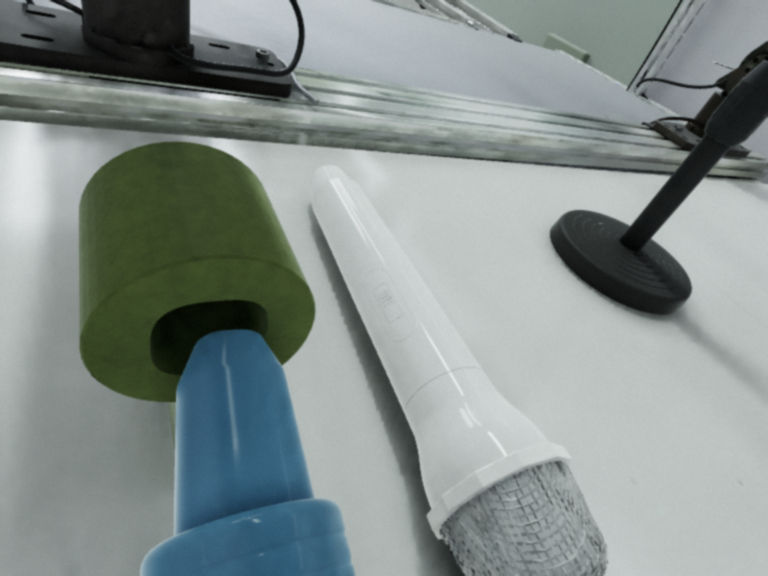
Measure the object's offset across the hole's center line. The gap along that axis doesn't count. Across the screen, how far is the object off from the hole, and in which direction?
2.6 mm to the right
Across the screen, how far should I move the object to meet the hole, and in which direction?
2.6 mm to the left
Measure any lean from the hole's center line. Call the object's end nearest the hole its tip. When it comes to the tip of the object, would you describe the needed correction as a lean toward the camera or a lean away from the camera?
Away
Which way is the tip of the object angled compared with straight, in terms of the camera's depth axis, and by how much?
Toward the camera, 8°
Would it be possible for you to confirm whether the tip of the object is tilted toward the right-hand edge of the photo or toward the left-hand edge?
It is tilted toward the right-hand edge.
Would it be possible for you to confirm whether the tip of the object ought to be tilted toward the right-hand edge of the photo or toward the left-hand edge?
It ought to be tilted toward the left-hand edge.
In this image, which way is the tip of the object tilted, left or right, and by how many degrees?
Right, 7 degrees
